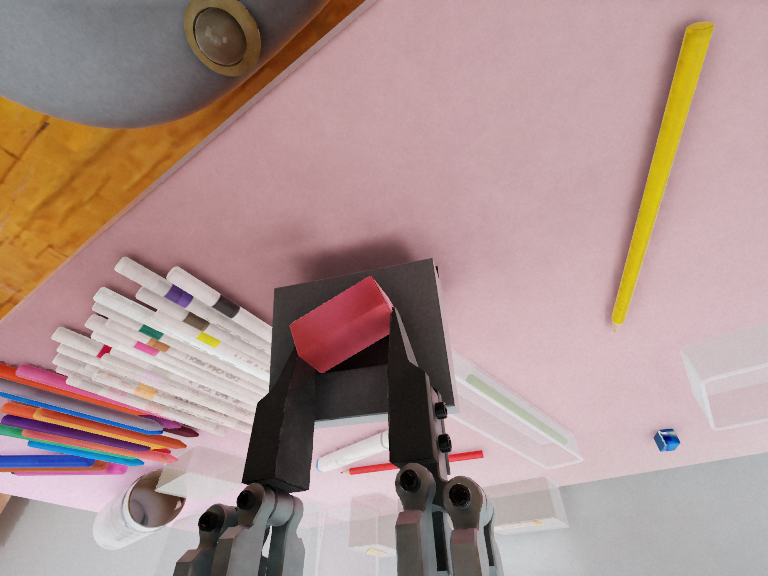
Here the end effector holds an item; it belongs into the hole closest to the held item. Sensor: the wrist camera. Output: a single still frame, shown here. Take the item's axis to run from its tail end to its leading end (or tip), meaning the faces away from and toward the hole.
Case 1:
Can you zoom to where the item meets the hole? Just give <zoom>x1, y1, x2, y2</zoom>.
<zoom>250, 240, 450, 440</zoom>
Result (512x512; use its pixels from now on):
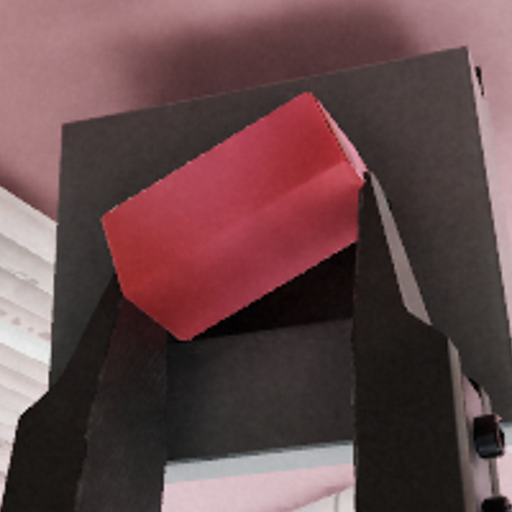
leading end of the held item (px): (272, 245)
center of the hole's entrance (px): (268, 269)
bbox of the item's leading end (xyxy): [159, 150, 394, 345]
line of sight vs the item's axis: 36 degrees
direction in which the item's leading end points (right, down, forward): [0.37, 0.50, 0.78]
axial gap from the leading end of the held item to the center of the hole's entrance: 6.7 mm
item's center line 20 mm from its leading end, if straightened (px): (229, 207)

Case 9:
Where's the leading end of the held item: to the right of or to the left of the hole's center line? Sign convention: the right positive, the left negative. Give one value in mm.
2.9

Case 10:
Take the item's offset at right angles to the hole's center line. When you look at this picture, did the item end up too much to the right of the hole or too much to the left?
right

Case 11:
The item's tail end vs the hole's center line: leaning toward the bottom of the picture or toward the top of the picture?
up

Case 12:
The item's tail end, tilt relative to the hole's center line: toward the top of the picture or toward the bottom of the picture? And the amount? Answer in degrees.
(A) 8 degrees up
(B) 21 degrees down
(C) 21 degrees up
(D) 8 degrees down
A

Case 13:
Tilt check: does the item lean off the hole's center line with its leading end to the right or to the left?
right

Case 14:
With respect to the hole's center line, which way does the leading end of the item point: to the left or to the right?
right

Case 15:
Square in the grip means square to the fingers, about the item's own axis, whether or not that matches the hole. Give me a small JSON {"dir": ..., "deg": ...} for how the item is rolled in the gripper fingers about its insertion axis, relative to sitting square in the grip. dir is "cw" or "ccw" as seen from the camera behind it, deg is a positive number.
{"dir": "ccw", "deg": 20}

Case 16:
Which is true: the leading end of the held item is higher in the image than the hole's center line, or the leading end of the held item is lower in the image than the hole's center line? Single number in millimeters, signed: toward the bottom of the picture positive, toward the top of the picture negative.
-2.0

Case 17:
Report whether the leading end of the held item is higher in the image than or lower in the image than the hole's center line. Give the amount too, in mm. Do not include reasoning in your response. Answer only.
higher, 2.0 mm

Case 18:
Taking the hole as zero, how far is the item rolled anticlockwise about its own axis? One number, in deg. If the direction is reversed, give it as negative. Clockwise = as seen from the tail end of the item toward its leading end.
22

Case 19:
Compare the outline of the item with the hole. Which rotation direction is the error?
Counterclockwise

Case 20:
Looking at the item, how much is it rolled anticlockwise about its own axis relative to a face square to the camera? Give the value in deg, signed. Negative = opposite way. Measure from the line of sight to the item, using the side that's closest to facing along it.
-19
